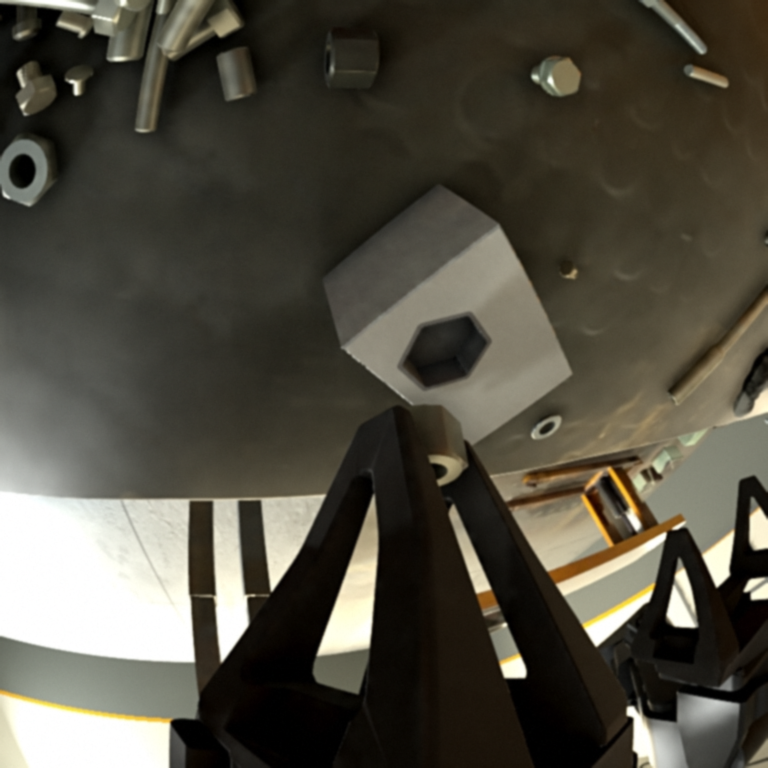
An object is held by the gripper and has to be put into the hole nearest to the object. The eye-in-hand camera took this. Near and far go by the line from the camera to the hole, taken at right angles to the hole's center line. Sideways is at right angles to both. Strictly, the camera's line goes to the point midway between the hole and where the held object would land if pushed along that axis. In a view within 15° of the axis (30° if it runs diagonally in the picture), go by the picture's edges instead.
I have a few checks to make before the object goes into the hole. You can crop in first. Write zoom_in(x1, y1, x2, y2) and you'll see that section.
zoom_in(320, 260, 570, 510)
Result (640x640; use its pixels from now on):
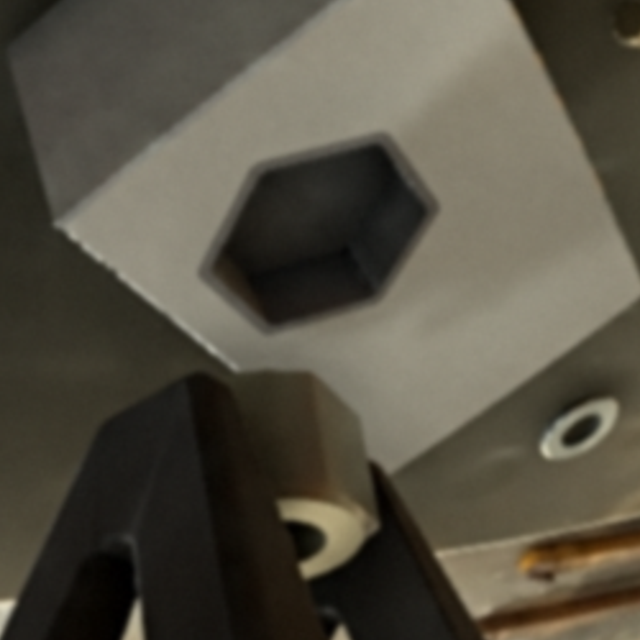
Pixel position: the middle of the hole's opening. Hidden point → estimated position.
(322, 239)
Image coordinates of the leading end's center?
(256, 422)
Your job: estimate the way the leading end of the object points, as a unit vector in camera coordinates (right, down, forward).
[-0.04, -0.76, 0.64]
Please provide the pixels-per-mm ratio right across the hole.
10.9
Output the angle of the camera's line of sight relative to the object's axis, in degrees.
56.4
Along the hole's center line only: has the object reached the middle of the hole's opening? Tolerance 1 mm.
No
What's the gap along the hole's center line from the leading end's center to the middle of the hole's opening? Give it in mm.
7 mm
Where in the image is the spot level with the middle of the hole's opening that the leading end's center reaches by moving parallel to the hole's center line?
(234, 370)
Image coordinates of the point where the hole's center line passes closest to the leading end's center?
(352, 289)
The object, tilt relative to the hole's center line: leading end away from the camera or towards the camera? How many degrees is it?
0.9° towards
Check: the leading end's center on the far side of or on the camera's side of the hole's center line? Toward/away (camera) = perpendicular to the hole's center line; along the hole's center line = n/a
Far side
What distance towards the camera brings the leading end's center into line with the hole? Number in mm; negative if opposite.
11
